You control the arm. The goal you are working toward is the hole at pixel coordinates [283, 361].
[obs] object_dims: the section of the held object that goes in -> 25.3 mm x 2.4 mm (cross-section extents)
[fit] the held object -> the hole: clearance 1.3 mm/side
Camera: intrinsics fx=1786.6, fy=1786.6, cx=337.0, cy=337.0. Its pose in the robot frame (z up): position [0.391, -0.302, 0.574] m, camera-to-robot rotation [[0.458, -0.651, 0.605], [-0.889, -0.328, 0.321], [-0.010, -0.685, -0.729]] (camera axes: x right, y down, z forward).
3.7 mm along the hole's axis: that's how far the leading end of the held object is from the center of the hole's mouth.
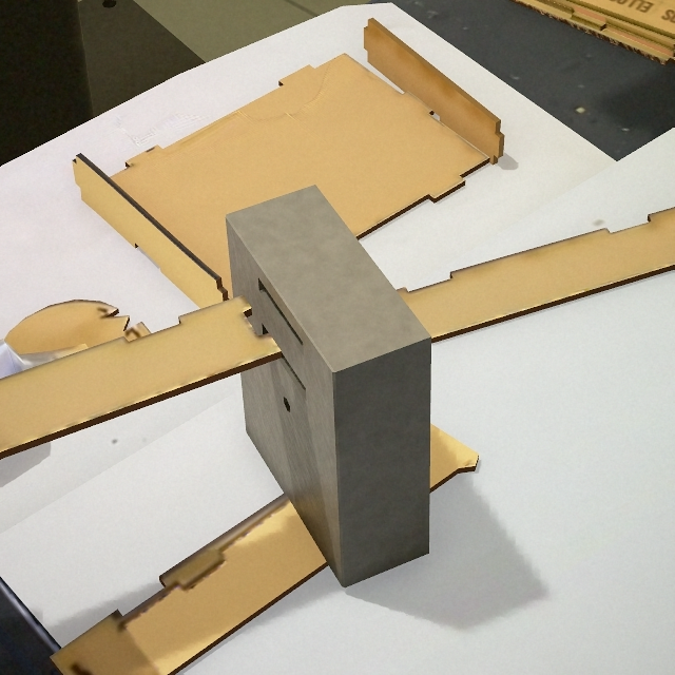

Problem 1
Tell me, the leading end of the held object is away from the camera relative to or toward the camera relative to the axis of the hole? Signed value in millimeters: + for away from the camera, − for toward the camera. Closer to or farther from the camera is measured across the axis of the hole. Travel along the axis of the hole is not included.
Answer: -5.9
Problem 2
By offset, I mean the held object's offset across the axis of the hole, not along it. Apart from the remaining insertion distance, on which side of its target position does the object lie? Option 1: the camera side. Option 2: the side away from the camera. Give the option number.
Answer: 1
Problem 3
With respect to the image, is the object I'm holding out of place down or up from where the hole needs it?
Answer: up
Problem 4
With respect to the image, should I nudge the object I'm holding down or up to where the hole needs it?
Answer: down
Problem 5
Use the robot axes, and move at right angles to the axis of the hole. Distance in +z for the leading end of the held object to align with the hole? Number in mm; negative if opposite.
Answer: -11.6
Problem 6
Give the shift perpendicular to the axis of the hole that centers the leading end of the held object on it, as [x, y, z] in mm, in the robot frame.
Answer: [-2.6, -3.5, -11.6]
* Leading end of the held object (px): (262, 325)
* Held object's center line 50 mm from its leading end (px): (84, 387)
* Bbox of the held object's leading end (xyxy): [243, 294, 283, 357]
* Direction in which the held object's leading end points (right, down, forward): [0.90, -0.32, 0.31]
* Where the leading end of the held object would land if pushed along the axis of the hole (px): (275, 321)
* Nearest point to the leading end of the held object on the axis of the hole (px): (271, 365)
